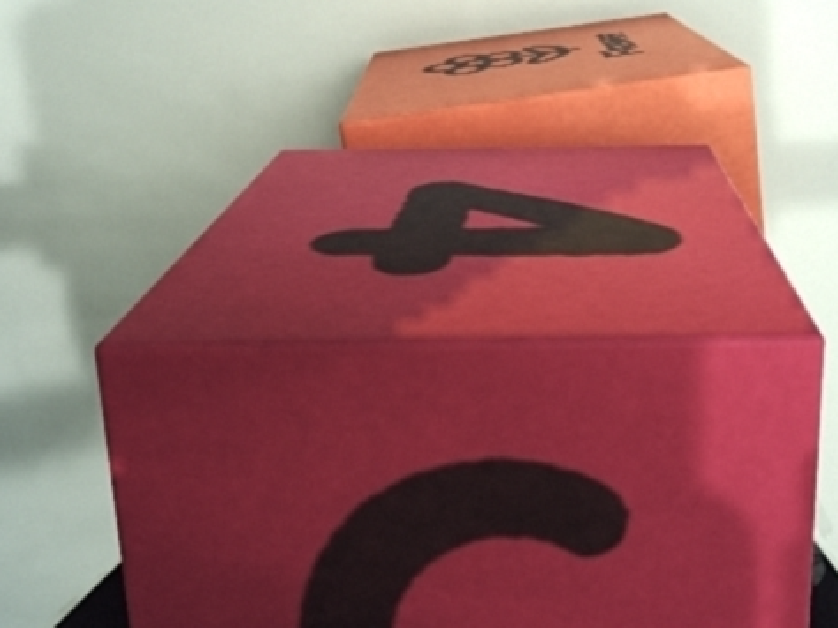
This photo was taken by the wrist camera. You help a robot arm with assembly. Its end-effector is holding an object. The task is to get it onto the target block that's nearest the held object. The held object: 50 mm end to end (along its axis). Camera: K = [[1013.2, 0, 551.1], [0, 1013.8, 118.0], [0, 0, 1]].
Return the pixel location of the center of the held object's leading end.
(500,342)
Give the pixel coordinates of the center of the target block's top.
(572,284)
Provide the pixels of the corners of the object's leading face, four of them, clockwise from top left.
(279,148), (710,143), (700,519), (308,524)
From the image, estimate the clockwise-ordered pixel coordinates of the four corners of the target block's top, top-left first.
(335,122), (753,62), (782,428), (402,491)
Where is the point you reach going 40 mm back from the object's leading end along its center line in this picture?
(479,559)
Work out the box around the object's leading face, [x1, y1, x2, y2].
[279, 143, 710, 524]
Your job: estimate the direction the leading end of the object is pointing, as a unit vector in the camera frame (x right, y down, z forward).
[-0.01, -0.24, 0.97]
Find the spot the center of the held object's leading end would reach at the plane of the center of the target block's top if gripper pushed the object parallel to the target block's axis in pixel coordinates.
(498,329)
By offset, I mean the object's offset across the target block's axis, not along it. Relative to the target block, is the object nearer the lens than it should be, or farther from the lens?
Farther
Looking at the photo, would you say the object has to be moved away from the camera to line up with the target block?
No
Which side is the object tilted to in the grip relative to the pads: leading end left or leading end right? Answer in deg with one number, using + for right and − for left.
0
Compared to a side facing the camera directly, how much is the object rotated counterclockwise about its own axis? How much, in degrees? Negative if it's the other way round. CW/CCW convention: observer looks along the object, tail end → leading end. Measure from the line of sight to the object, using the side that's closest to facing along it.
+6
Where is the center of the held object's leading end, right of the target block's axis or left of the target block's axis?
left
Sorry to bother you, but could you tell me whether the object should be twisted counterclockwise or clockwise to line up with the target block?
Counterclockwise
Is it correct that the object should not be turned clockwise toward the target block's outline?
Yes
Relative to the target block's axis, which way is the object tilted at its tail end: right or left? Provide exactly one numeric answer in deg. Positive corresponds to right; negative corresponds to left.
-5
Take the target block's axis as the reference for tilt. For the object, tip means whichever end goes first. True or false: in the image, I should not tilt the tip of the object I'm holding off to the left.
False
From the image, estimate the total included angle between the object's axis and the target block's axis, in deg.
5°
